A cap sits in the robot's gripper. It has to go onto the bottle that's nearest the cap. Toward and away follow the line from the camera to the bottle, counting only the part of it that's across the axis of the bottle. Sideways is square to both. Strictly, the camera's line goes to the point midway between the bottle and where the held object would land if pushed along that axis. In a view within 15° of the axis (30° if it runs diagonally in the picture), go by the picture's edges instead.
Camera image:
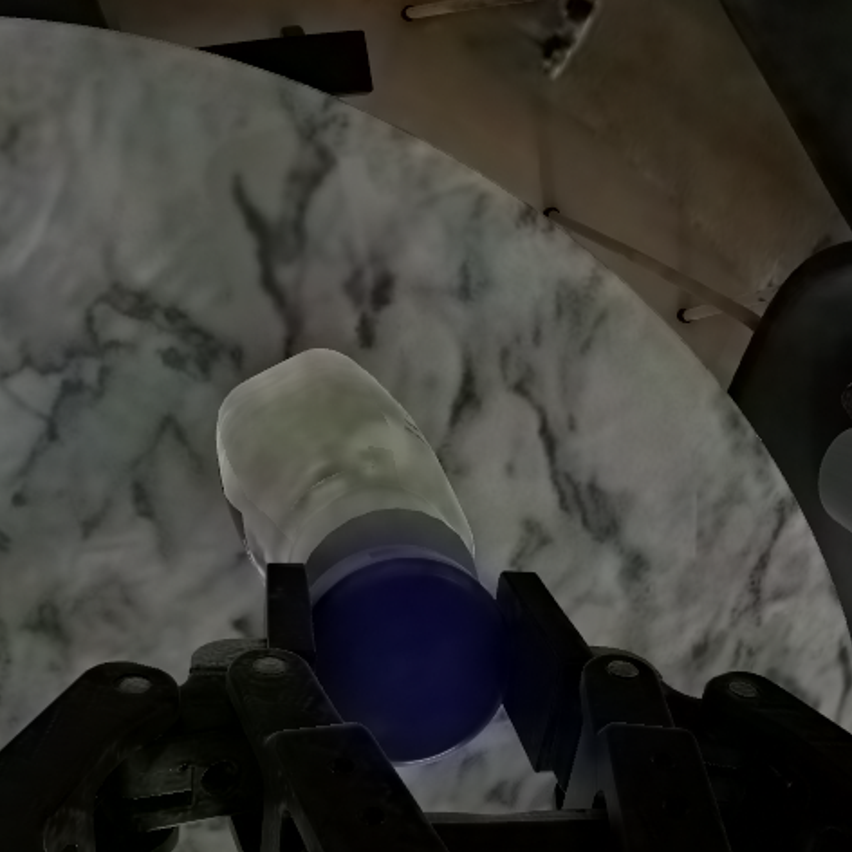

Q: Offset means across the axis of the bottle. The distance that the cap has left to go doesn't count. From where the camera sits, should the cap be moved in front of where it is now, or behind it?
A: in front
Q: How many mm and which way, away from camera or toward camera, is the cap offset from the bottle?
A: 7 mm away from the camera.
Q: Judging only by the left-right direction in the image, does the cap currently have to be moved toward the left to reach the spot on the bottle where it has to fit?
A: No
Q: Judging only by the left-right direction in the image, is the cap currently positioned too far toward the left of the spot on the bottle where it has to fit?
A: Yes
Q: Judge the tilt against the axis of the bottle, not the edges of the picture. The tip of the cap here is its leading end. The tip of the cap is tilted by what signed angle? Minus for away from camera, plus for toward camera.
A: -9°
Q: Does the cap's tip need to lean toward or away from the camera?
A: It needs to lean toward the camera.
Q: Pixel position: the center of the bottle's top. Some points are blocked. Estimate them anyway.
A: (389, 597)
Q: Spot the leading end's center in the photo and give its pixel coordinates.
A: (393, 642)
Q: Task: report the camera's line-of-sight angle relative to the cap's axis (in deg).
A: 19 deg
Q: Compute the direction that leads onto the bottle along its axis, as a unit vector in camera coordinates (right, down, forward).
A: [-0.05, -0.34, 0.94]
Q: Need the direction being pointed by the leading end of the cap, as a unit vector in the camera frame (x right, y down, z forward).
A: [0.01, -0.20, 0.98]
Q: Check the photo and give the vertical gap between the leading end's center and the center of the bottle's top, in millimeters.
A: 4 mm
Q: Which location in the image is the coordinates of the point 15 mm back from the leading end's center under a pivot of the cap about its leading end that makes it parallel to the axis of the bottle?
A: (409, 676)
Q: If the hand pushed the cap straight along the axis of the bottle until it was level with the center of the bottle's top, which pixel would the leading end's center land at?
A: (388, 633)
